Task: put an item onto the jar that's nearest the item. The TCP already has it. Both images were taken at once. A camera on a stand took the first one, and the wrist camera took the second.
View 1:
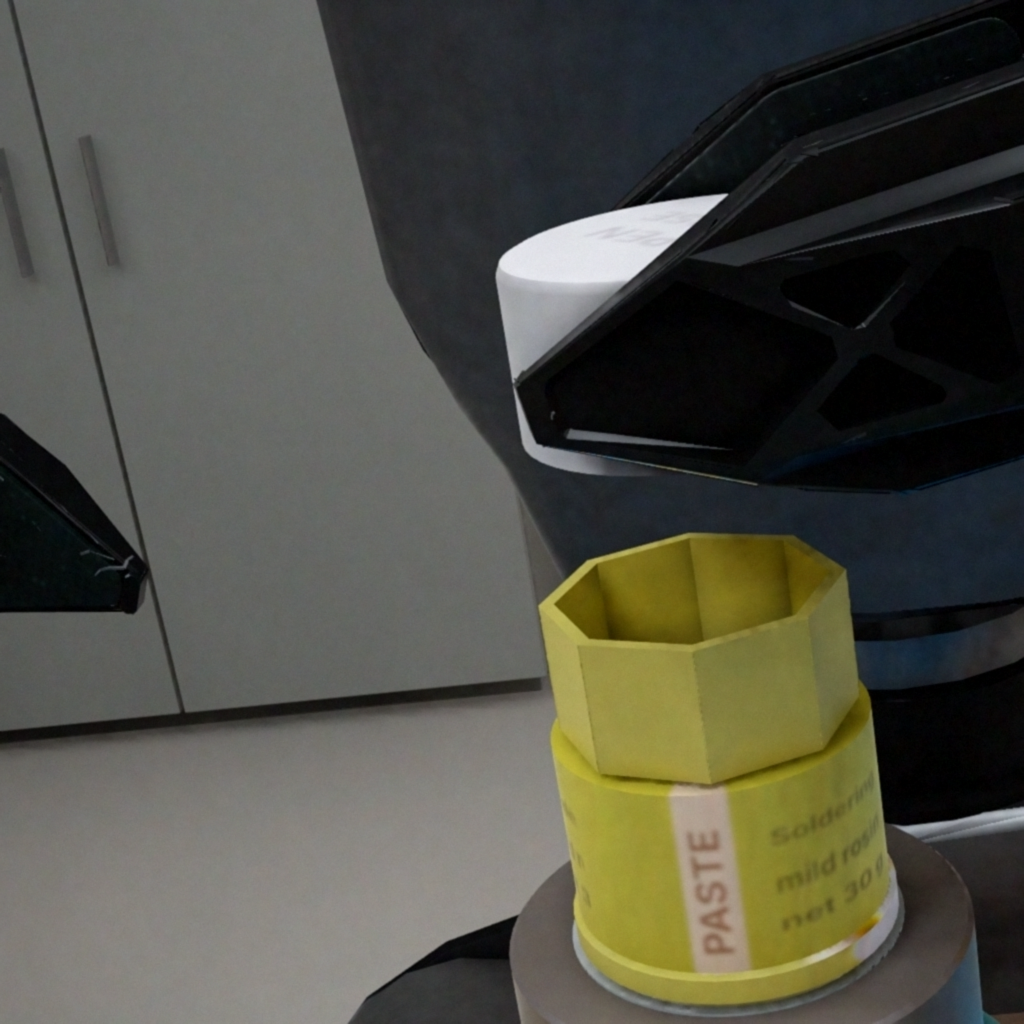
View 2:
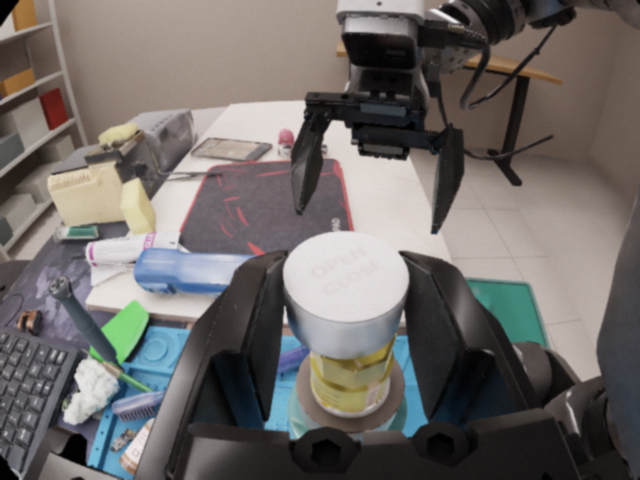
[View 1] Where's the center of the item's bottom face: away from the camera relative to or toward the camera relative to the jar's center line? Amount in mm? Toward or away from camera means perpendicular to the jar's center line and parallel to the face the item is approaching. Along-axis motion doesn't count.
4.4 mm toward

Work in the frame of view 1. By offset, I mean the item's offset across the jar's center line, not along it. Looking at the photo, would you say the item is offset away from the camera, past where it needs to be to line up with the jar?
No

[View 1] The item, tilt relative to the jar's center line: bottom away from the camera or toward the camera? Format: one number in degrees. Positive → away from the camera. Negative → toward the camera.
-1
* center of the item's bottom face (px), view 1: (704, 413)
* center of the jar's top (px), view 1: (690, 587)
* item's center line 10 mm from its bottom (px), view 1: (691, 310)
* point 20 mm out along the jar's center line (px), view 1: (663, 395)
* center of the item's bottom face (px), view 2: (343, 309)
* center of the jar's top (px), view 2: (354, 334)
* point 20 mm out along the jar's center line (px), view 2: (357, 298)
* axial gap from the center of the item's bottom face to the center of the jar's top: 19.0 mm
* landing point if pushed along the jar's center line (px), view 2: (342, 343)
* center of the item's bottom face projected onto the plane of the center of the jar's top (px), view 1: (728, 599)
